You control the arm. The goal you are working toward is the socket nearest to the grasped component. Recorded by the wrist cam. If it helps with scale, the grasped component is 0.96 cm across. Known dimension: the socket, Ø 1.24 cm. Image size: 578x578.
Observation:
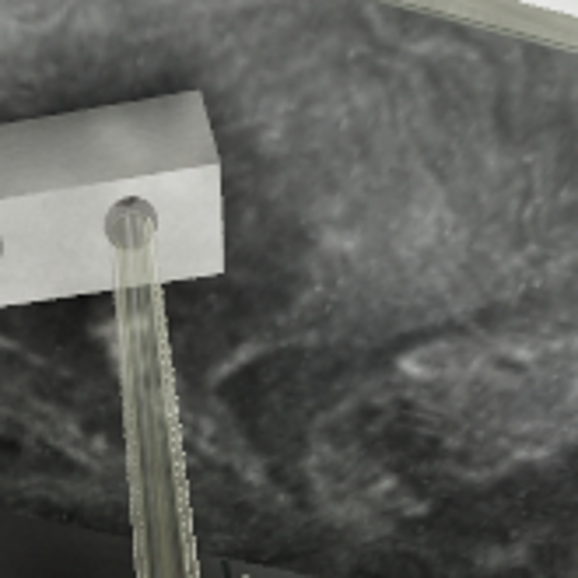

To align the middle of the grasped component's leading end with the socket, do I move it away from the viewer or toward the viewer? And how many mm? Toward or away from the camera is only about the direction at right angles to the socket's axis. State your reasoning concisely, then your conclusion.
Leading end at (131, 232), socket at (130, 223)
Gap along the axis ≈ 15.9 mm
Pushed straight in, it lands at (128, 203)
Its miss has a component of 20.4 px toward the viewer
Scale that way ≈ 4.32 px/mm
Offset = 20.4 / 4.32 = 4.7 mm
=> 4.7 mm away
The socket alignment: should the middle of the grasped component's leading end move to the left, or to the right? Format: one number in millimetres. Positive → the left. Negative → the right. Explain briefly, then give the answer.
Leading end at (131, 232), socket at (130, 223)
Gap along the axis ≈ 15.9 mm
Pushed straight in, it lands at (128, 203)
Its miss has a component of 0.0 px to the left
Scale that way ≈ 4.5 px/mm
Offset = 0.0 / 4.5 = 0.0 mm
=> 0.0
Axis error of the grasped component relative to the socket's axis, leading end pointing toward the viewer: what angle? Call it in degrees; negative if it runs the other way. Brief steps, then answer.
Leading end at (131, 232)
50 mm back along its center line: (145, 360)
If it were straight, that would be at (145, 339)
The difference has a component of 20.5 px away from the viewer
At about 4.81 px/mm, that's 20.5 / 4.81 = 4.3 mm
Its rear end leans asin(4.3 / 50) = 5° that way, so its leading end points toward the viewer
=> 5
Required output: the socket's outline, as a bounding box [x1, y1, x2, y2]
[103, 196, 157, 250]
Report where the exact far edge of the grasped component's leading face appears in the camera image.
(134, 252)
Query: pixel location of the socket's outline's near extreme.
(127, 197)
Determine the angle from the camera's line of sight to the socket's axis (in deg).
23
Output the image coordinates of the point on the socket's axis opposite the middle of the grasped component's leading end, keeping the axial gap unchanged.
(134, 252)
